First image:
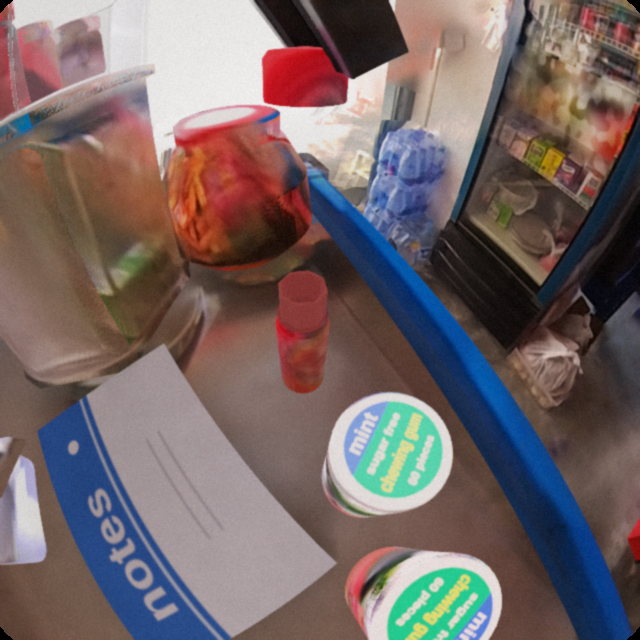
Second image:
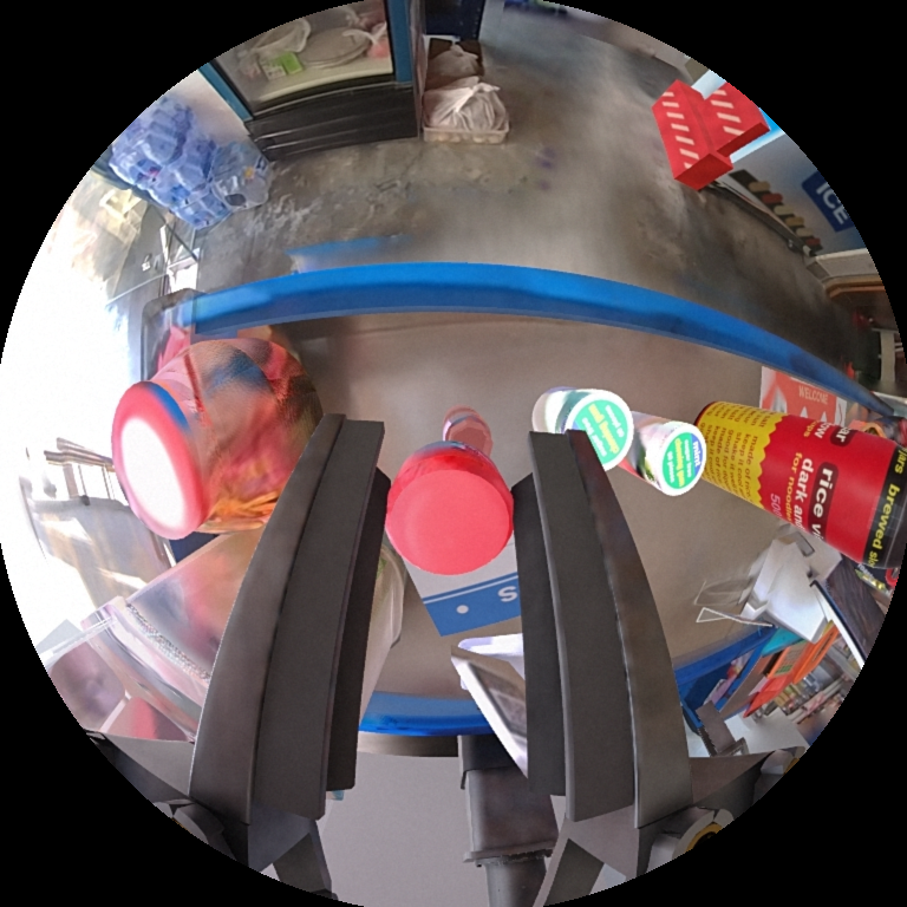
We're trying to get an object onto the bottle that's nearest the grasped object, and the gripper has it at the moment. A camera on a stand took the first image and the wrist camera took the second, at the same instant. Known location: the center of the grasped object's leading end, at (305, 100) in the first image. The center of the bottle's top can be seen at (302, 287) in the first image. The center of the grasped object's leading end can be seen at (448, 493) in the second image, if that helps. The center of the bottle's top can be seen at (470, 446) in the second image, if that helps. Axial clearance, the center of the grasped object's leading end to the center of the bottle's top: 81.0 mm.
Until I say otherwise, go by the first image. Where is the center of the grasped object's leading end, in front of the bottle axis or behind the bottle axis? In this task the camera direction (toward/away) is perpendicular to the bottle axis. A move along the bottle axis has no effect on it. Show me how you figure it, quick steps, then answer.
The first image: leading end at (305, 100), bottle at (302, 287)
The second image: leading end at (448, 493), bottle at (470, 446)
Let g be the gap along the axis, d the offset away from the first image's camera, and s the offset to the right in the first image
s ≈ -0.3 mm
In the first image it looks 66.5 mm out along the axis: 0.7 g + 0.71 d = 66.5
In the second image it looks 9.5 mm out along the axis: 0.23 g - 0.68 d - 0.7 s = 9.5
Solving: g = 81.1 mm, d = 13.8 mm
Answer: Behind
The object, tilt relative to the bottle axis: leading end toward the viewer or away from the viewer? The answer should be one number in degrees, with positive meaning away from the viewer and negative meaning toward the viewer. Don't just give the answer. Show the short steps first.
If it were straight, the object would be seen about 80° from end-on
It's seen about 80° from end-on
Its back end leans 80 - 80 = 0°
Answer: 0
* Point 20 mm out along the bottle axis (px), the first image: (302, 253)
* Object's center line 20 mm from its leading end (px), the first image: (306, 47)
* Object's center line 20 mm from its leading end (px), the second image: (449, 528)
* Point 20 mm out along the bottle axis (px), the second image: (474, 455)
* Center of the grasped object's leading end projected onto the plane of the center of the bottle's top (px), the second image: (446, 437)
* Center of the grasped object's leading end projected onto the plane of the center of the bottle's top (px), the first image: (302, 267)
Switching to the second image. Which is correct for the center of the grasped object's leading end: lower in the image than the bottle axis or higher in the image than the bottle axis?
Higher
